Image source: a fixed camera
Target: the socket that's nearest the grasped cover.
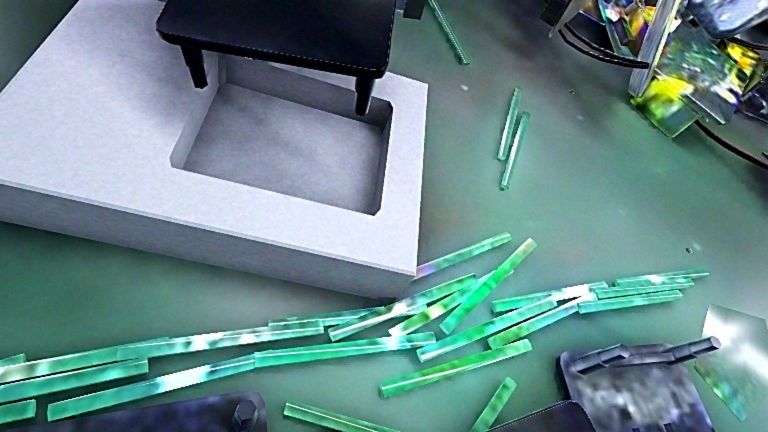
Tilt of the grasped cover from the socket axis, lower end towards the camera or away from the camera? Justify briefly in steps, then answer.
Lower end at [293, 54]
10 mm back along its center line: [292, 18]
If it were straight, that would be at [299, 18]
The difference has a component of 1.5 px towards the camera
At about 2.77 px/mm, that's 1.5 / 2.77 = 0.5 mm
Its rear end leans asin(0.5 / 10) = 3° that way, so its lower end points away from the camera
Answer: Away
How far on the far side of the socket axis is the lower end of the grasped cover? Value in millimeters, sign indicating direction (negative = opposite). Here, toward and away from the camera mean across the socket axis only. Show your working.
Lower end at [293, 54], socket at [295, 129]
Gap along the axis ≈ 8.3 mm
Pushed straight in, it lands at [290, 80]
Its miss has a component of 46.7 px away from the camera
Scale that way ≈ 2.9 px/mm
Offset = 46.7 / 2.9 = 16.1 mm
Answer: 16.1
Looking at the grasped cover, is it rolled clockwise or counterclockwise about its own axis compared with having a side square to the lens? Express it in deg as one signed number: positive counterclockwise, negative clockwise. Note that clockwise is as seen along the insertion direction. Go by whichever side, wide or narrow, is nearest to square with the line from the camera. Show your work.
Across its lower end, its midline runs from [210, 39] to [374, 69]
Square to the camera, that would run from [207, 51] to [374, 57]
So it's rolled about 12° clockwise
Answer: -12
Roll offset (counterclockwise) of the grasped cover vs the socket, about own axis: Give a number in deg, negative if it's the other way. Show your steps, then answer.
Across its lower end, its midline runs from [210, 39] to [374, 69]
Matched to the socket, that would run from [211, 37] to [374, 70]
So it's rolled about 1° counterclockwise
Answer: 1
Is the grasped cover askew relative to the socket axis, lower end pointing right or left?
Right
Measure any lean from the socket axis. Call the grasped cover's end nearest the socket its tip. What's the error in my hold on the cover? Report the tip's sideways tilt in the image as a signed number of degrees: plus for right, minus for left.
8°
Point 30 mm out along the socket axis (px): [315, 20]
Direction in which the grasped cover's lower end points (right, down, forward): [-0.15, 0.48, 0.86]
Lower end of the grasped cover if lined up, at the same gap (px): [300, 104]
